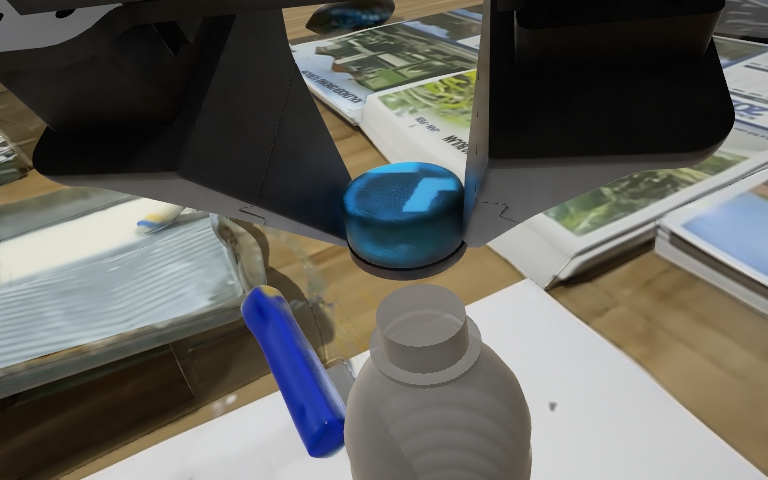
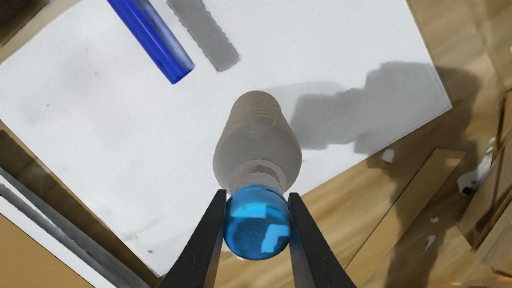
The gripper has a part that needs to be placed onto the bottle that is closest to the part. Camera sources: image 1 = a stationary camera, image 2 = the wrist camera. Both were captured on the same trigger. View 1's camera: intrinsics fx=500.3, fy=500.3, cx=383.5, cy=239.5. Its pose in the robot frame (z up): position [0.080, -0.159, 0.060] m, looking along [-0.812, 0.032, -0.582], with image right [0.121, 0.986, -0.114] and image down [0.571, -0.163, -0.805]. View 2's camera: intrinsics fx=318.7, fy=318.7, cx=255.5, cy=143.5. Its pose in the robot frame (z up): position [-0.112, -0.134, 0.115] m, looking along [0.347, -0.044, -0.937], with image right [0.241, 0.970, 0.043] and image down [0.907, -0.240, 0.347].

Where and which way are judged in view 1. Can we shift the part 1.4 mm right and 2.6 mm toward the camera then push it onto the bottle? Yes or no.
Yes. It's already straight, so go ahead.
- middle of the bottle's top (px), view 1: x=420, y=312
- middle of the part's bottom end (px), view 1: x=407, y=241
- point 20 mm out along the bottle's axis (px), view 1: x=415, y=258
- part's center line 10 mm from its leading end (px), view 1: x=404, y=209
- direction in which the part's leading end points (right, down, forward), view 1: [0.12, 0.80, 0.59]
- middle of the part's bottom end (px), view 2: x=256, y=213
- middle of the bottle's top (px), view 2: x=257, y=193
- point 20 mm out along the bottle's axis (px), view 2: x=259, y=212
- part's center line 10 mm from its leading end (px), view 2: x=257, y=225
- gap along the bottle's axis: 24.2 mm
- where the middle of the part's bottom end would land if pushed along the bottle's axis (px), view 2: x=254, y=189
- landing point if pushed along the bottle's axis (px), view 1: x=414, y=307
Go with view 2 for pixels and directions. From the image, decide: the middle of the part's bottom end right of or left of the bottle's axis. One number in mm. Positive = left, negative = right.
+1.6
